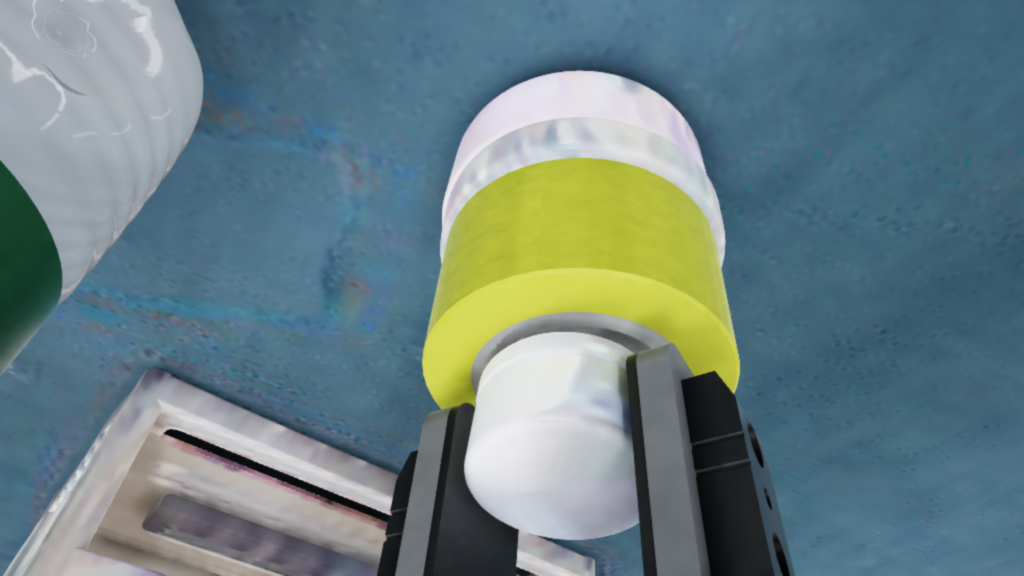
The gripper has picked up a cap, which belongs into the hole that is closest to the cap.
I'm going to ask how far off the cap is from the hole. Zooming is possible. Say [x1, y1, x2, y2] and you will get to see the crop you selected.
[350, 236, 690, 576]
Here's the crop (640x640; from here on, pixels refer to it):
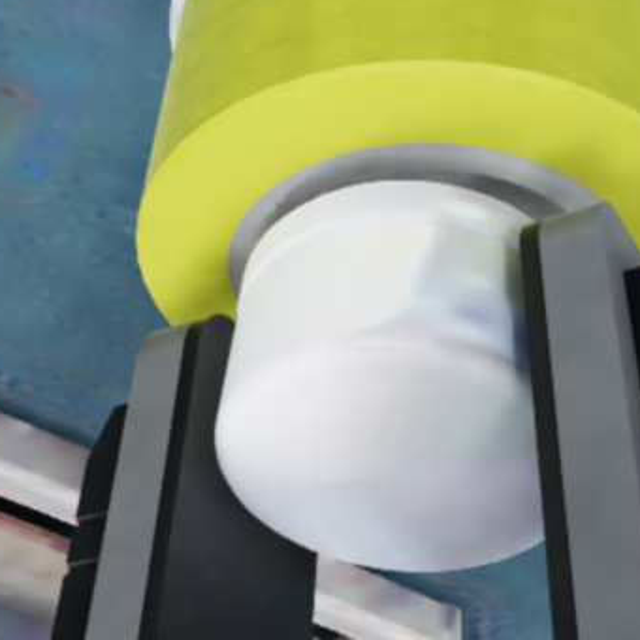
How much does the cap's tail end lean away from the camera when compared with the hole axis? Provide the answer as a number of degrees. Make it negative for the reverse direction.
-6
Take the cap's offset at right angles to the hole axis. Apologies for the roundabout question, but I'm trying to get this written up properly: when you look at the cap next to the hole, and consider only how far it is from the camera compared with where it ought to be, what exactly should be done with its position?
Move it farther from the camera
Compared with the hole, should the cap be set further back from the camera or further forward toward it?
Further back
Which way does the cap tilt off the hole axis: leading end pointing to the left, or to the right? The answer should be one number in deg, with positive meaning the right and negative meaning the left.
1
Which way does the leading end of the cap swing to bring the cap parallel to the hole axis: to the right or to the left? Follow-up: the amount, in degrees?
1° left
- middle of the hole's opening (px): (428, 277)
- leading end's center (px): (409, 295)
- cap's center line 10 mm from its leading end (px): (404, 384)
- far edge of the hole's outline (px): (425, 370)
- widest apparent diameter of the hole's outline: 335 px
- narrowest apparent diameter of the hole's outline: 199 px
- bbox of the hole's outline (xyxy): [263, 168, 598, 368]
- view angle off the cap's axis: 48°
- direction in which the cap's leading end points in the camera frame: [0.10, -0.64, 0.76]
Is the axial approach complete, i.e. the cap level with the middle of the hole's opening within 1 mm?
no
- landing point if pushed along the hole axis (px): (410, 248)
